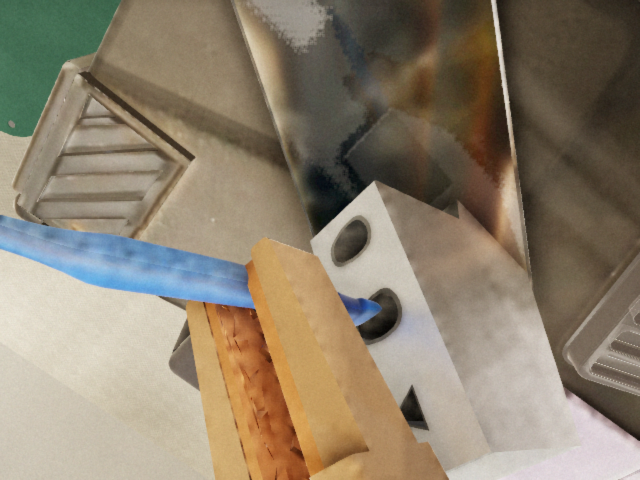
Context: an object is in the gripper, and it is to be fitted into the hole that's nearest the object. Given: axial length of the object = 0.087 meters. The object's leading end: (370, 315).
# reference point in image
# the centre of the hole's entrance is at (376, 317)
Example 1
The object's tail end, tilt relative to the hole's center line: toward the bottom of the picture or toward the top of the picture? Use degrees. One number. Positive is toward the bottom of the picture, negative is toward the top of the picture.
0
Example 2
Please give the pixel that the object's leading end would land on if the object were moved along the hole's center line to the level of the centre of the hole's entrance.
(375, 316)
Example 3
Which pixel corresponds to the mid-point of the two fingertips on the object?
(252, 282)
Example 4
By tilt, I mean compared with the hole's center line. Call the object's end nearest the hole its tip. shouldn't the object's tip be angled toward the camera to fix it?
yes
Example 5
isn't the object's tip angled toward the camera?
no
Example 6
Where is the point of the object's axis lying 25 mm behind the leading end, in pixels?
(305, 302)
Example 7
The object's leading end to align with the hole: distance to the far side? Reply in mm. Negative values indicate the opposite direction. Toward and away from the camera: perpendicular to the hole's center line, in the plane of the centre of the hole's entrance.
-0.5
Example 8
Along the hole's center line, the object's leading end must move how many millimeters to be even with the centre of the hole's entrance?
1.9 mm
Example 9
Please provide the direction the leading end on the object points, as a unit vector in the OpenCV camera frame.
[0.60, 0.22, 0.77]
